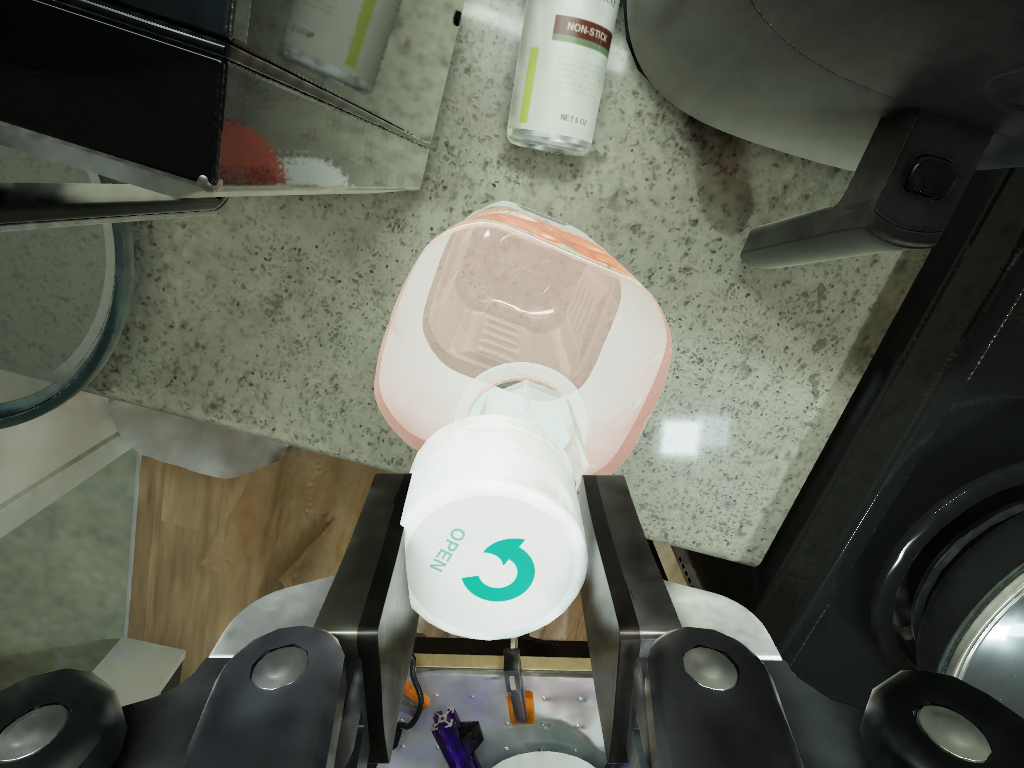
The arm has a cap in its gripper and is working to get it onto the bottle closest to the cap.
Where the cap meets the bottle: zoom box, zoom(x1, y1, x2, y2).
zoom(320, 340, 640, 660)
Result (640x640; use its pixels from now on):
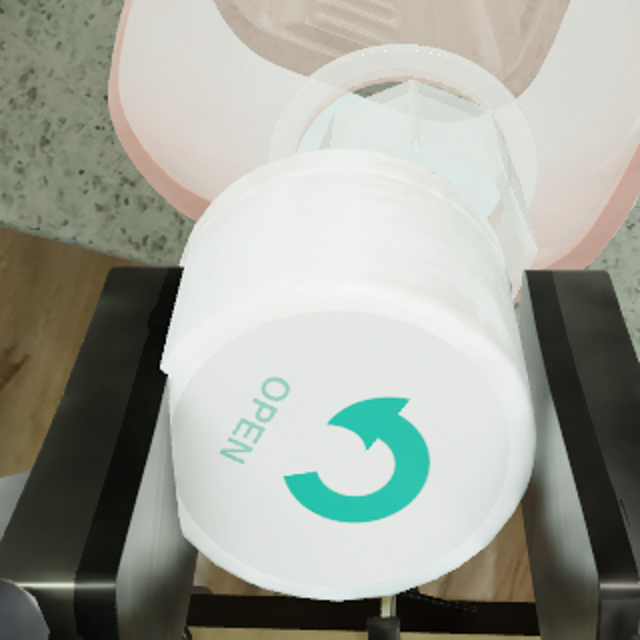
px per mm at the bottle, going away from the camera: 8.6
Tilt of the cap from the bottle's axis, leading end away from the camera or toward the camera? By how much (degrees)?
1° toward
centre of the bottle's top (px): (416, 252)
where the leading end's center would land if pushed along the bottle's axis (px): (348, 243)
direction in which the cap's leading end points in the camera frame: [-0.01, -0.35, 0.94]
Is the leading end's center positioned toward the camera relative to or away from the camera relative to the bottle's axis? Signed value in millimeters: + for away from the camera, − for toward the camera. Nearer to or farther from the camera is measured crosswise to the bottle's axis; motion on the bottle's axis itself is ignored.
-0.8
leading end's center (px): (344, 293)
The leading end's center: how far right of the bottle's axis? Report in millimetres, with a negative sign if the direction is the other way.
-7.0
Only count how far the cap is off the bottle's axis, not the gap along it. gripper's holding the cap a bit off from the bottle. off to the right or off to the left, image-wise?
to the left
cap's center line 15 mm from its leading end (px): (339, 390)
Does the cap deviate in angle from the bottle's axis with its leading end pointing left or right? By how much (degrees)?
1° left
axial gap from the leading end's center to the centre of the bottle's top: 10.0 mm
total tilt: 1°
